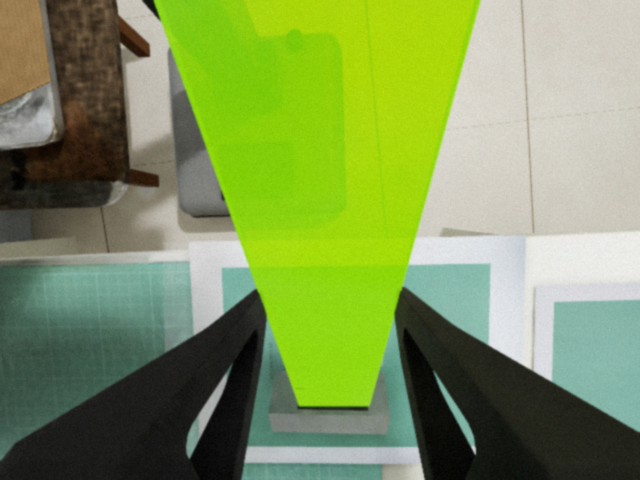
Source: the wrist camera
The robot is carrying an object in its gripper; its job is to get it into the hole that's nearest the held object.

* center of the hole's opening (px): [332, 407]
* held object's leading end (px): [334, 404]
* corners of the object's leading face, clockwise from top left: [299, 402], [368, 402], [369, 406], [299, 406]
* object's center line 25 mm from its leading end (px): [333, 393]
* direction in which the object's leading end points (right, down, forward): [0.05, 0.66, 0.75]
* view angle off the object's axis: 13.8°
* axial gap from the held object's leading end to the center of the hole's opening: 3.4 mm
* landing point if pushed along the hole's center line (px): [334, 406]
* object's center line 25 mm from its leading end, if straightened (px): [333, 384]
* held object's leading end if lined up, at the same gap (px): [332, 405]
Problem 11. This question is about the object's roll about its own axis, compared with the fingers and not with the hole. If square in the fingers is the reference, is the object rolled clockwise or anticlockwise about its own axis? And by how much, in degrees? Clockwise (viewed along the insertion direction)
0.1° anticlockwise
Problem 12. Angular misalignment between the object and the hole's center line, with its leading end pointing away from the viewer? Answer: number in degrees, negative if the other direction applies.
13.1
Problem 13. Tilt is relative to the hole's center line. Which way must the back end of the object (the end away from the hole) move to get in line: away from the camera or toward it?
Away from the camera
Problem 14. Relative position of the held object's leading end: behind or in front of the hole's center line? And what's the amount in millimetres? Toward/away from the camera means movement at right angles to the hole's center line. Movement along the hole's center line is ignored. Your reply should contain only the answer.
0.6 mm behind
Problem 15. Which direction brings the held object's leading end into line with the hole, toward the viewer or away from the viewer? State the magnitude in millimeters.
0.6 mm toward
